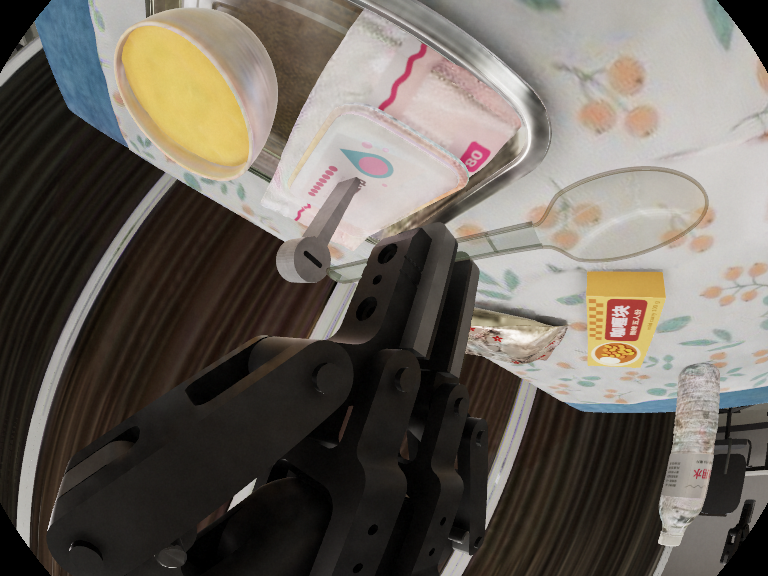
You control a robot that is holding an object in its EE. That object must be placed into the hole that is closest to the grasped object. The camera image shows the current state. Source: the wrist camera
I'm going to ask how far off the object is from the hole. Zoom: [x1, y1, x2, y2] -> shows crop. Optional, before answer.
[280, 240, 380, 340]
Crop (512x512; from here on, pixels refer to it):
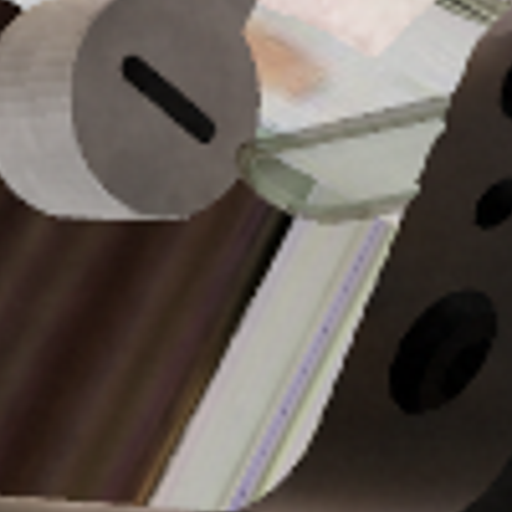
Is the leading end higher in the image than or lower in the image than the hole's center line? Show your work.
Leading end at [259, 190], hole at [169, 99]
Gap along the axis ≈ 6.3 mm
Pushed straight in, it lands at [214, 189]
Its miss has a component of 91.4 px toward the bottom of the picture
Scale that way ≈ 11.65 px/mm
Offset = 91.4 / 11.65 = 7.8 mm
Answer: lower
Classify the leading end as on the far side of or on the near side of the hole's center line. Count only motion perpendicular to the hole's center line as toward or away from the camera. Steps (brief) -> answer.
Leading end at [259, 190], hole at [169, 99]
Gap along the axis ≈ 6.3 mm
Pushed straight in, it lands at [214, 189]
Its miss has a component of 42.8 px to the far side
Scale that way ≈ 9.28 px/mm
Offset = 42.8 / 9.28 = 4.6 mm
Answer: far side
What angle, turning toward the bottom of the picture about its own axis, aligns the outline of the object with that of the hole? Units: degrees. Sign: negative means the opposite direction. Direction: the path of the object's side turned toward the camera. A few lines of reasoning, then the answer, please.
Across its leading end, its midline runs from [226, 163] to [291, 215]
Matched to the hole, that would run from [225, 164] to [292, 214]
So it's rolled about 2° toward the top of the picture
Answer: 2
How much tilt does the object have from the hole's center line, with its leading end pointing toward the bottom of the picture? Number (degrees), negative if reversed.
8
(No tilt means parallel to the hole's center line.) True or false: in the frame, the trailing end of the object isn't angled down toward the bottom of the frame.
True
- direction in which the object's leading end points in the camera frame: [-0.72, 0.11, 0.69]
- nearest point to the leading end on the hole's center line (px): [213, 96]
